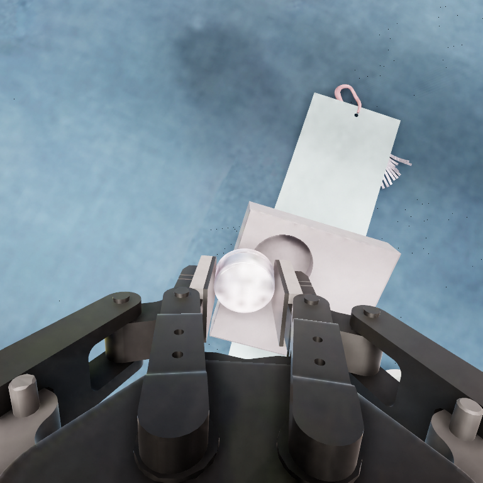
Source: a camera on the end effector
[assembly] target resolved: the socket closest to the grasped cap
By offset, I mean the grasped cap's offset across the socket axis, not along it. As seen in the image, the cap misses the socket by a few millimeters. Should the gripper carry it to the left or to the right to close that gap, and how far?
To the right, 17.9 mm
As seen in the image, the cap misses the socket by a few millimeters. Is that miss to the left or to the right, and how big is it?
To the left, 17.9 mm
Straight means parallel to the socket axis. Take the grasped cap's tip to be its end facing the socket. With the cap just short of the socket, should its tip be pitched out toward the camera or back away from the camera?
Back away from the camera
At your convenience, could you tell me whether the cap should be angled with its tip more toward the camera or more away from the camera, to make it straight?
Away
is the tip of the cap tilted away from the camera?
no
